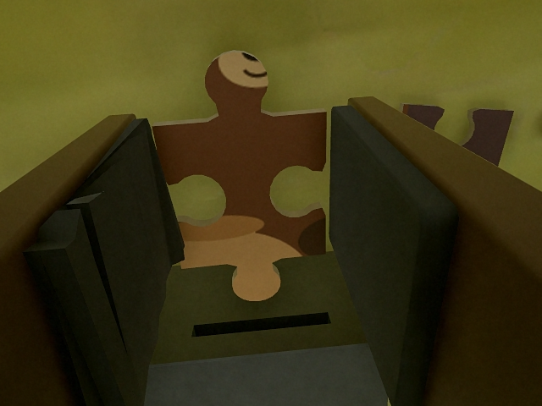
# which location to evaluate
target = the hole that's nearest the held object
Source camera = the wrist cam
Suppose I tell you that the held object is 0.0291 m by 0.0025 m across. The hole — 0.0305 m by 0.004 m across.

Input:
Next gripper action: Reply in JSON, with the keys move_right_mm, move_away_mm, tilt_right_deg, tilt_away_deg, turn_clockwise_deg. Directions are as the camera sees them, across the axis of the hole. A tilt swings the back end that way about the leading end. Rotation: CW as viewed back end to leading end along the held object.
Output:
{"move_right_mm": 0.2, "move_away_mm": -0.3, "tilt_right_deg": 0, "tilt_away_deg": 6, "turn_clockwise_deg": 1}
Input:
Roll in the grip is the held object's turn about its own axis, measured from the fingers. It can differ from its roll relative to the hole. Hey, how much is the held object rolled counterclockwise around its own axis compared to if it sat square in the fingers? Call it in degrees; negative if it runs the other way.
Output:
+1.3
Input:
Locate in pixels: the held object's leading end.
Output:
[257, 297]
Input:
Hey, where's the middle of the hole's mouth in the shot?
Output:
[261, 324]
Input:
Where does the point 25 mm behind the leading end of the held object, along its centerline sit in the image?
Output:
[247, 194]
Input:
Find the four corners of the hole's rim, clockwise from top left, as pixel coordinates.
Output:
[193, 325], [327, 312], [331, 323], [191, 337]
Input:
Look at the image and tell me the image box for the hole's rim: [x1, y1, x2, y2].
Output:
[191, 312, 331, 337]
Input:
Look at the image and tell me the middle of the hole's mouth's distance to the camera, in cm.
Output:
9.0 cm
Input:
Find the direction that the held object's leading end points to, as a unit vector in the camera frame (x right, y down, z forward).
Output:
[0.06, 0.88, 0.46]
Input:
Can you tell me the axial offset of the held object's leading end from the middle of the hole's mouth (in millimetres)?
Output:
7.0
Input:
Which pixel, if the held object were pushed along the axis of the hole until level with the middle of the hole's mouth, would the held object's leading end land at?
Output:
[260, 323]
